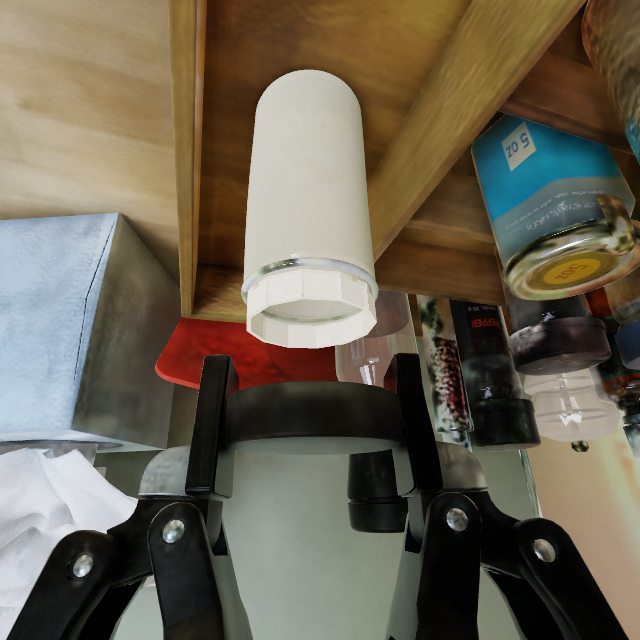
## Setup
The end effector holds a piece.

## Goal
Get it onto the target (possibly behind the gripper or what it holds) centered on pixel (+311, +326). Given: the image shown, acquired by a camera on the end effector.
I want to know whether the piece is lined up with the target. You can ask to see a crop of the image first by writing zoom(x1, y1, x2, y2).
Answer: zoom(180, 200, 480, 500)
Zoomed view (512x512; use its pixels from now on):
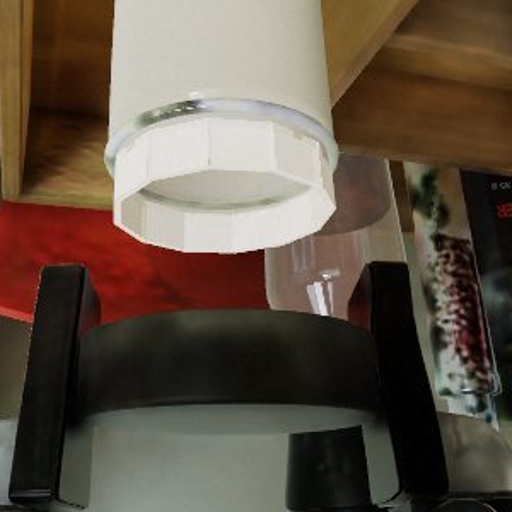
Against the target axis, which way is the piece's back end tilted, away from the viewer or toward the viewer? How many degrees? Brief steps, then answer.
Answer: If it were straight, the piece would be seen about 78° from end-on
It's seen about 78° from end-on
Its back end leans 78 - 78 = 0°
Answer: 0 degrees
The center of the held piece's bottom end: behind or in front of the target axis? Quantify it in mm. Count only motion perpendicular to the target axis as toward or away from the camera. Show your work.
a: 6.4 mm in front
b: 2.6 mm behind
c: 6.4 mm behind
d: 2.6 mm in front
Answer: Leading end at (228, 343), target at (223, 216)
Gap along the axis ≈ 27.0 mm
Pushed straight on, it lands at (224, 203)
Its miss has a component of 13.0 px toward the viewer
Scale that way ≈ 2.03 px/mm
Offset = 13.0 / 2.03 = 6.4 mm
Answer: a
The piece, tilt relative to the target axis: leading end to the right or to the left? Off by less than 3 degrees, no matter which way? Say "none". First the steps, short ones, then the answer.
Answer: Leading end at (228, 343)
10 mm back along its center line: (229, 402)
If it were straight, that would be at (230, 402)
The difference has a component of 0.8 px to the left
At about 5.9 px/mm, that's 0.8 / 5.9 = 0.1 mm
Its back end leans asin(0.1 / 10) = 1° that way, so its leading end points to the right
Answer: none
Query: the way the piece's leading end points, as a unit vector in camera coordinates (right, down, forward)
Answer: [-0.02, -0.91, 0.41]
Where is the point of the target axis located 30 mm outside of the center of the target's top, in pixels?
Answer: (228, 367)
